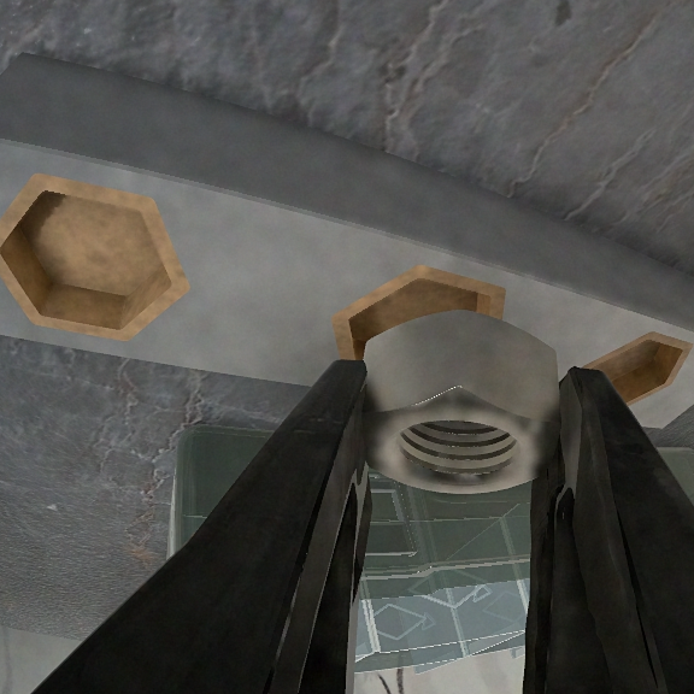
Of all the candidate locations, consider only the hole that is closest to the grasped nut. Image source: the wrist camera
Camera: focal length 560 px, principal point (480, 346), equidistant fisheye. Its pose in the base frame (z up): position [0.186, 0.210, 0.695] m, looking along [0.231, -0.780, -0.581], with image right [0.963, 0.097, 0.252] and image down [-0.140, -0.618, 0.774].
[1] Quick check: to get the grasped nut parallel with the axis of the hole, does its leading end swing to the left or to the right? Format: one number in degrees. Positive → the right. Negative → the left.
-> -16

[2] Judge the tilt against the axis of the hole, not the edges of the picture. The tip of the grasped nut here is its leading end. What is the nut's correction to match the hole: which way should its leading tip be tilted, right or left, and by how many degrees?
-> Left, 16 degrees

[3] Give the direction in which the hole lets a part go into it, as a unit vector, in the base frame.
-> [0.00, 0.00, -1.00]

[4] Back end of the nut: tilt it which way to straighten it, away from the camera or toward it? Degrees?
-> Away from the camera, 3°

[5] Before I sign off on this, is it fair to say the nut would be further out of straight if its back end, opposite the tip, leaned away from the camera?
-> No

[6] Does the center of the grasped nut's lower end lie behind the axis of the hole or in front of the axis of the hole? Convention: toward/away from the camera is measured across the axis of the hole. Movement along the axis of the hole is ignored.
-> in front

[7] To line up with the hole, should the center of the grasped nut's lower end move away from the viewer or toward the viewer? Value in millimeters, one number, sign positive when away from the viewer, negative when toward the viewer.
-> +17.5

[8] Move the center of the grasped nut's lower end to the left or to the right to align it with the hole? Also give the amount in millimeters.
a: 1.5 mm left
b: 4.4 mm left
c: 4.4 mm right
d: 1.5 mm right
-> b

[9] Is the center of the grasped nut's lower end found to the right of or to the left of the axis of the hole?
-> right

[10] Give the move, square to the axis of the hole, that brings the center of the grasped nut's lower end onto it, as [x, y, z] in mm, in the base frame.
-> [-1.0, -18.0, 0.0]

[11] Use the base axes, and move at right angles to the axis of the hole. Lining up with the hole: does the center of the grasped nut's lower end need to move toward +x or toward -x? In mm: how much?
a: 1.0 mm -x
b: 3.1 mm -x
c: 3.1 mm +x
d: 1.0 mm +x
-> a

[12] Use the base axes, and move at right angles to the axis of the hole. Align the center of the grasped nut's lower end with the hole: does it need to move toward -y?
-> yes

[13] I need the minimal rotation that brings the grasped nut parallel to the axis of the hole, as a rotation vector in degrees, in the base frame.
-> [0, 16, 0]
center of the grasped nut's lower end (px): (460, 369)
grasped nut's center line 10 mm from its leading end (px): (456, 435)
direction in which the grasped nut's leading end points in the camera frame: [0.02, -0.79, 0.62]
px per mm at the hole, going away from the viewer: 3.5
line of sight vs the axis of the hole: 52°
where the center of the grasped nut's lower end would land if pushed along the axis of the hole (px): (429, 260)
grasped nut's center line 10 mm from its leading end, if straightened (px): (479, 434)
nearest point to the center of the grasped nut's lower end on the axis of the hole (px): (446, 436)
